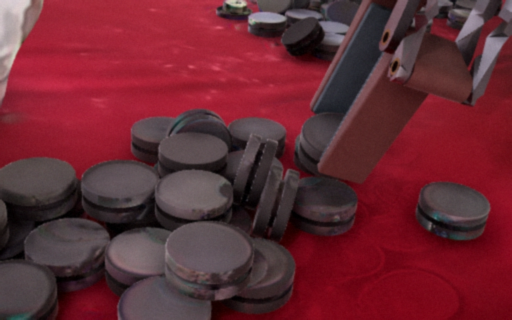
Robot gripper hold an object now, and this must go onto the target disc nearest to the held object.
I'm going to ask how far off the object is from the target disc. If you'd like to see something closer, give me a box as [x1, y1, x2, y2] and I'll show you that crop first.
[270, 80, 420, 230]
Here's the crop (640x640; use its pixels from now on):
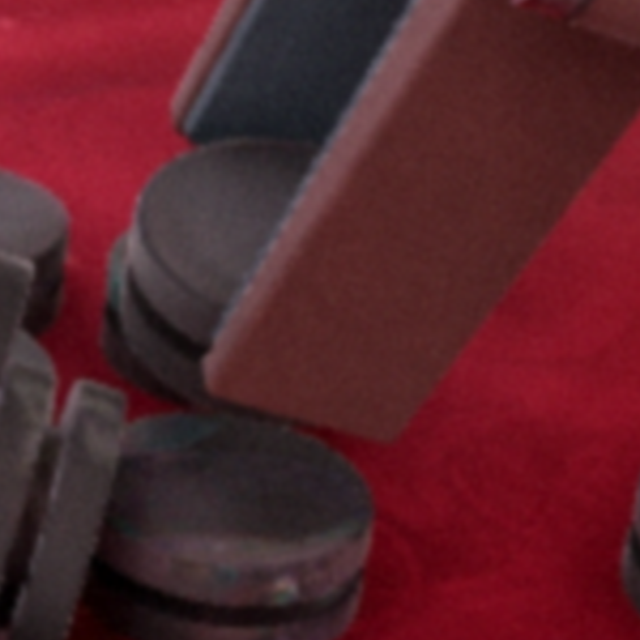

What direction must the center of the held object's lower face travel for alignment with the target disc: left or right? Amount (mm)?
2.3 mm left

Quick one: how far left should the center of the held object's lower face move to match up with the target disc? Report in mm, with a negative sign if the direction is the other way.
2.3

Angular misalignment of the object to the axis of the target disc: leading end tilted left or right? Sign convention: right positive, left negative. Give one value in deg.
-3

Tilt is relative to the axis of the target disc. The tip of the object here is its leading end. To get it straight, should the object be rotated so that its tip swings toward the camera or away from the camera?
Toward the camera
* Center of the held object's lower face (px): (271, 324)
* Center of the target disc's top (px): (226, 485)
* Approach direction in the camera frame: [-0.08, 0.88, 0.47]
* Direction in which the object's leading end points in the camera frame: [-0.09, 0.75, 0.65]

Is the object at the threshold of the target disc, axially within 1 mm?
No
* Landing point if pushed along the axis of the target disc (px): (247, 487)
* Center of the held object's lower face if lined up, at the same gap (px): (250, 321)
